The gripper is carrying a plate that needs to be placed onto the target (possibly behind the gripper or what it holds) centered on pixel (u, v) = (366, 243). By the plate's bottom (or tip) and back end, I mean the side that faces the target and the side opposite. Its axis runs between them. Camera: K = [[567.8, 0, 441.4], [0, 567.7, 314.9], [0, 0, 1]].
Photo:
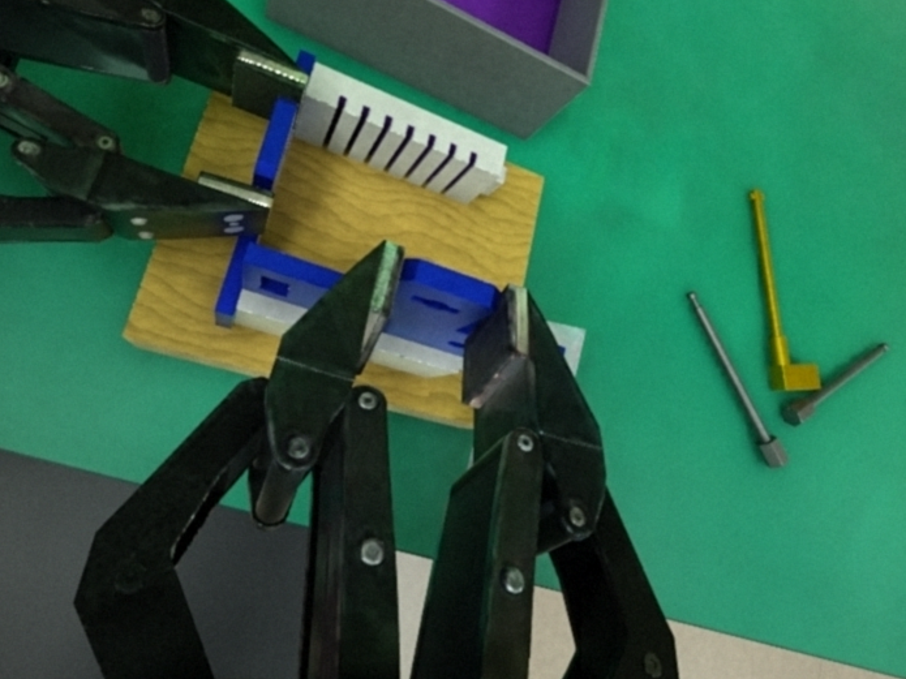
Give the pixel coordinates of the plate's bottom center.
(389, 326)
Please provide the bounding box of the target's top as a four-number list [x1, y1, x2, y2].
[120, 42, 545, 431]
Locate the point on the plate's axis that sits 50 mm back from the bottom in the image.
(434, 296)
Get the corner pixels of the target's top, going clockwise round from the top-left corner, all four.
(228, 42), (545, 176), (496, 431), (120, 336)
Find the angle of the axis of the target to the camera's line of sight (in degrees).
21 degrees
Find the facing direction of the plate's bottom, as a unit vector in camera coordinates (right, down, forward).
[-0.32, 0.18, 0.93]
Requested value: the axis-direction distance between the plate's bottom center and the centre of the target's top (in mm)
37.2 mm
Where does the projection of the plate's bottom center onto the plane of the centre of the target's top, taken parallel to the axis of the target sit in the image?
(364, 338)
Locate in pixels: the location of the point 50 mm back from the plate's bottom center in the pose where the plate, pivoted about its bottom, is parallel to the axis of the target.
(441, 301)
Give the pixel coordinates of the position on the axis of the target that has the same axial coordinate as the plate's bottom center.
(391, 216)
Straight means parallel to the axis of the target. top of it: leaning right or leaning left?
left
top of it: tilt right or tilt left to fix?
right
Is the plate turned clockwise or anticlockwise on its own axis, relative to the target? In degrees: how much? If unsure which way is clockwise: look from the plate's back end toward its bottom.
Clockwise, 1 degree
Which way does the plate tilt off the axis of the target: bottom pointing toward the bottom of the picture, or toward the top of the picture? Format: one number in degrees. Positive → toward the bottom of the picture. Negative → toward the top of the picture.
1
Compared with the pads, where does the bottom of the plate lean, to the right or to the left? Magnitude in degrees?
Left, 1 degree
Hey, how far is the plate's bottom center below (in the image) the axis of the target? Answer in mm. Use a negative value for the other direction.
40.0
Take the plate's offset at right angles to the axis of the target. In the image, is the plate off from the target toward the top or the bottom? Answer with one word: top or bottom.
bottom
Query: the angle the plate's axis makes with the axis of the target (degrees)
3 degrees
